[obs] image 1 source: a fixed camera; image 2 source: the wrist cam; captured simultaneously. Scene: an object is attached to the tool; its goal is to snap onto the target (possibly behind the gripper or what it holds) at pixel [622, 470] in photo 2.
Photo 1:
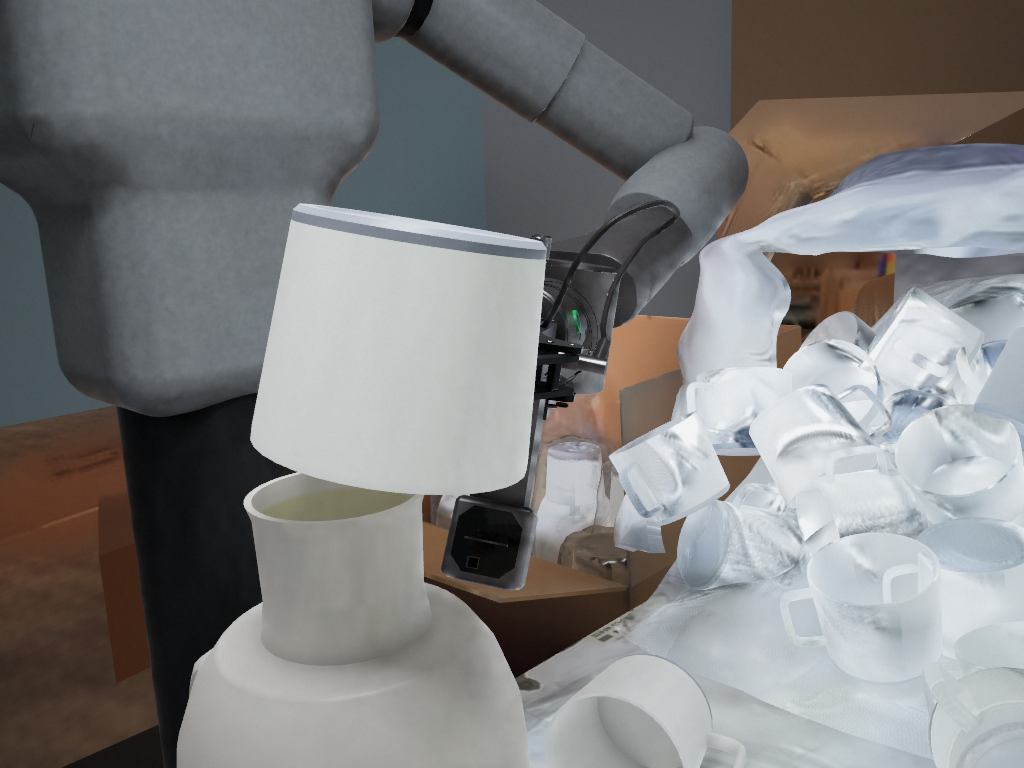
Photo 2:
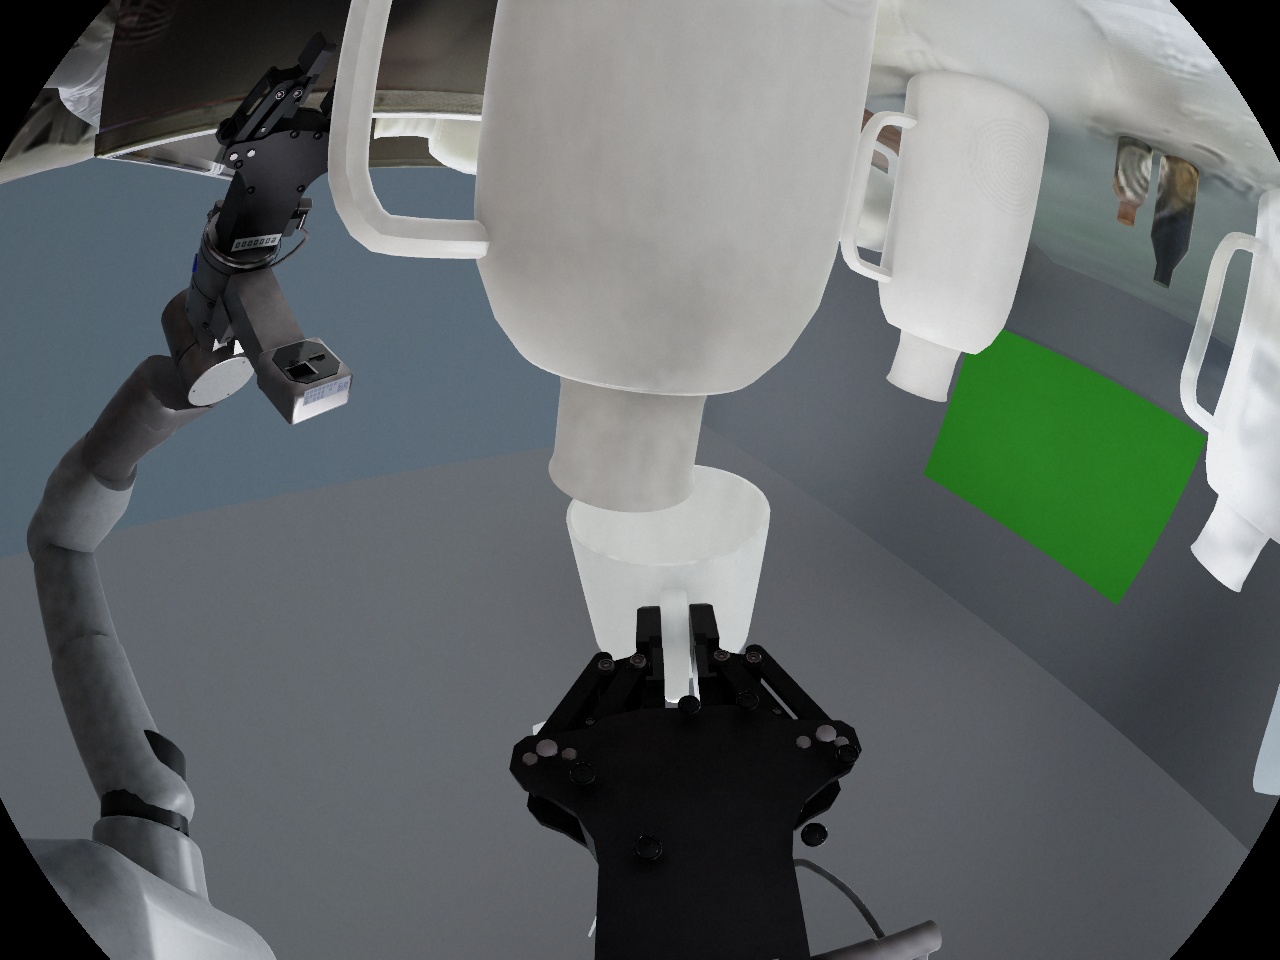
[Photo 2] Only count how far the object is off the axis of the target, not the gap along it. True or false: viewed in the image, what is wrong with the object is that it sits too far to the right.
True
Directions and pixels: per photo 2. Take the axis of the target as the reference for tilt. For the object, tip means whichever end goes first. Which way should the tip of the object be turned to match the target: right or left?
Right
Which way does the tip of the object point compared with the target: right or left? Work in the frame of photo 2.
Left
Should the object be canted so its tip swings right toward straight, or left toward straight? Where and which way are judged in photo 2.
Right
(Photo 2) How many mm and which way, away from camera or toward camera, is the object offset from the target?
5.4 mm away from the camera.
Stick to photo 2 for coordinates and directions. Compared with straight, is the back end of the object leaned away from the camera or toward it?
Toward the camera
